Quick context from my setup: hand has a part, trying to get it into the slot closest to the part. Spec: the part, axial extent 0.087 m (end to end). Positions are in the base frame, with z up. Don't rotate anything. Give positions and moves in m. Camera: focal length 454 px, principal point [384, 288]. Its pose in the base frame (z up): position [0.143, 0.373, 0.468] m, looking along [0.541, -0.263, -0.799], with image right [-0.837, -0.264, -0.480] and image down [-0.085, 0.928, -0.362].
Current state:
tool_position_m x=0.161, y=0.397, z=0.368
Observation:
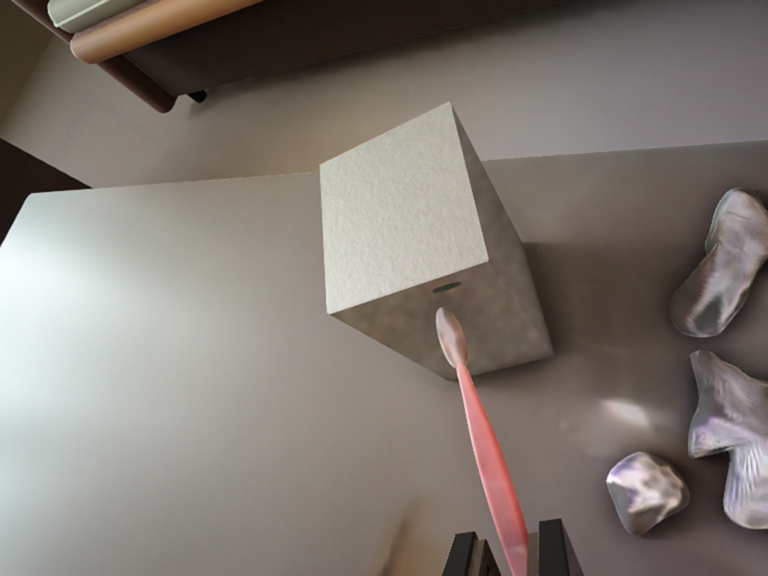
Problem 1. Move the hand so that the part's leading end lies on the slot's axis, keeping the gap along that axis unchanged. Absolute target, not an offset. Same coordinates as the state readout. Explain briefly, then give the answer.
Now at x=0.161, y=0.397, z=0.368
Move by x=-0.004, y=-0.002, z=0.007
x: 0.161 - 0.004 = 0.157
y: 0.397 - 0.002 = 0.395
z: 0.368 + 0.007 = 0.375
So: x=0.157, y=0.395, z=0.375

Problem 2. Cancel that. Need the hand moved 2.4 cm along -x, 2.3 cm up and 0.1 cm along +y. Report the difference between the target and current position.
x=-0.024, y=0.001, z=0.023
